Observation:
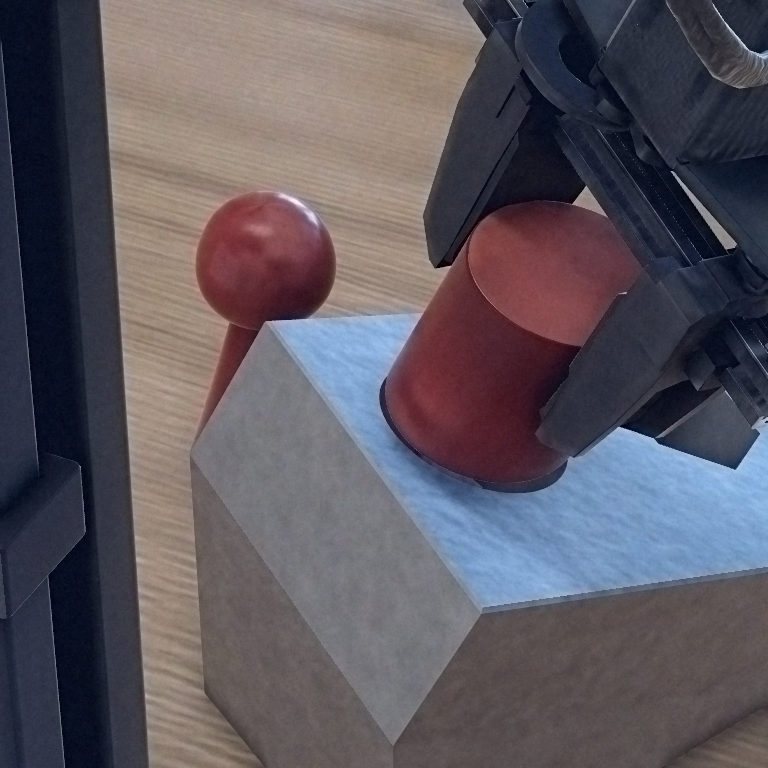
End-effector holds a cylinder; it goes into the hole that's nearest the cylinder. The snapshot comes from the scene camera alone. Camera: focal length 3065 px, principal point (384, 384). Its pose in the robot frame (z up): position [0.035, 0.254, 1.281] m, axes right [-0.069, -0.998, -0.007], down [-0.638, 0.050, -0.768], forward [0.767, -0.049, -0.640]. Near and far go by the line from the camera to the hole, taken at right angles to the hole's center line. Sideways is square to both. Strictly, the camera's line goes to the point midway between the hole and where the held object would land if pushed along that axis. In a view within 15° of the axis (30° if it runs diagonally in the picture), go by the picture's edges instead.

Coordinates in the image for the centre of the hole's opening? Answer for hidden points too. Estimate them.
(474, 425)

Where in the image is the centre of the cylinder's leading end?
(482, 409)

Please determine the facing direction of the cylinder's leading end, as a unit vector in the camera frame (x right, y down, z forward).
[-0.36, 0.63, 0.69]

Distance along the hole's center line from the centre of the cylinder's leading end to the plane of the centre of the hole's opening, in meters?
0.0083 m

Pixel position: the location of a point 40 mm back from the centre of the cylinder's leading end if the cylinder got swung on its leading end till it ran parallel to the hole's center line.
(582, 252)

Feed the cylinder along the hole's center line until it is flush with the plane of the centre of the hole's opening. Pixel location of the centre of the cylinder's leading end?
(462, 441)

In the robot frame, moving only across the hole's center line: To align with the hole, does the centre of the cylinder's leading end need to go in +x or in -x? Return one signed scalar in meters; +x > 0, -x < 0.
0.0062

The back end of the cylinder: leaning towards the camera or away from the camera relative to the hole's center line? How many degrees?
Towards, 11°

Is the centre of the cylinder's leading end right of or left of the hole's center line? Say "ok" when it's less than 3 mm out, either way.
ok

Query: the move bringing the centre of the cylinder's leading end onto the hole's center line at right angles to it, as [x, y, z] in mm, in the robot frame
[6.2, -2.9, -1.6]

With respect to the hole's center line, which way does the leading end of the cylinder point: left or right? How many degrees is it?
Right, 1°

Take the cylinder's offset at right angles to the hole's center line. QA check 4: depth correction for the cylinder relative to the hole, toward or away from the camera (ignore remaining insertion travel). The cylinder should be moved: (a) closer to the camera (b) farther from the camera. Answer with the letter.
b

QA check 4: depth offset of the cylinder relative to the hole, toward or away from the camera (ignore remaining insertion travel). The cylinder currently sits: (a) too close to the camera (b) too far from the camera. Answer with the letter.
a

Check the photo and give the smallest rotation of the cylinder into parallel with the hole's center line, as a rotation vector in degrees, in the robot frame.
[6, 9, 4]
